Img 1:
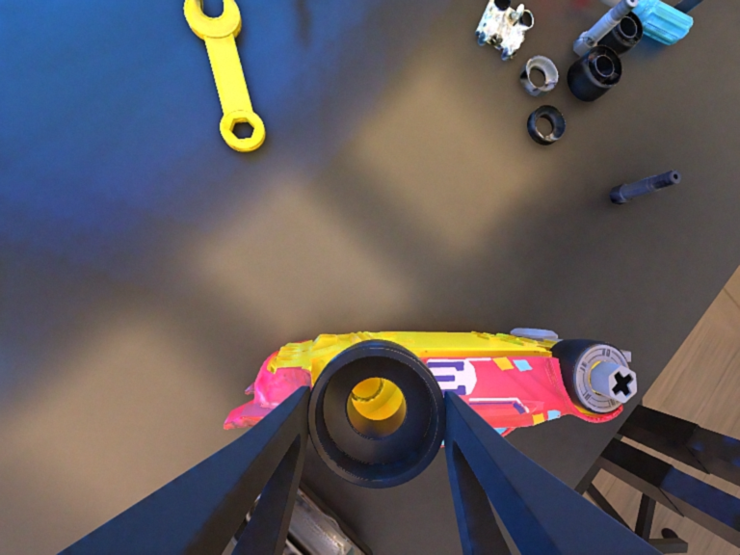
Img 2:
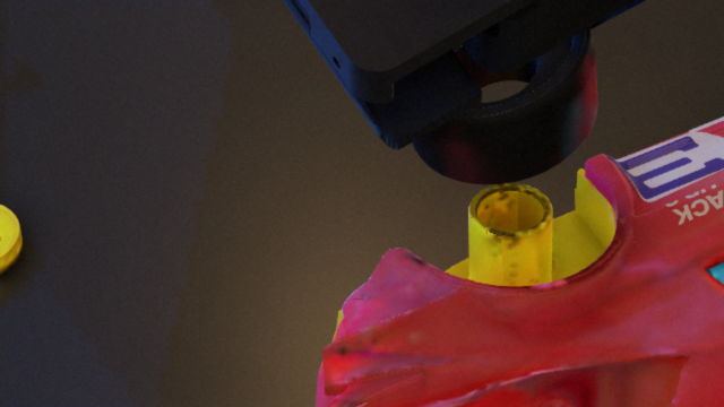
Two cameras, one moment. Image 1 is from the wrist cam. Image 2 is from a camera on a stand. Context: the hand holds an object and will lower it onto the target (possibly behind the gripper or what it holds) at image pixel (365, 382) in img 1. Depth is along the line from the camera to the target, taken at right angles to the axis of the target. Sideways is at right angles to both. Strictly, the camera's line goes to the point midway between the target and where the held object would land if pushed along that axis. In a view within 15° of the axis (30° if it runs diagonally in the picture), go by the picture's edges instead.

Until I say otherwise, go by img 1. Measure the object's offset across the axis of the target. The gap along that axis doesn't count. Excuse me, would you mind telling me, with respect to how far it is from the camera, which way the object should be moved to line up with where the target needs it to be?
Farther from the camera

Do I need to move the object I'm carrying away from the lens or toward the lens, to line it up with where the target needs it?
I need to move it away from the lens.

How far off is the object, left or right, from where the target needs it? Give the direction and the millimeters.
1.9 mm right

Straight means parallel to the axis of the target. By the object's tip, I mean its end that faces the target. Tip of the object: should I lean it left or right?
Left.

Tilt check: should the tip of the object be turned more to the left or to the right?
left

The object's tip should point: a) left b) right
a
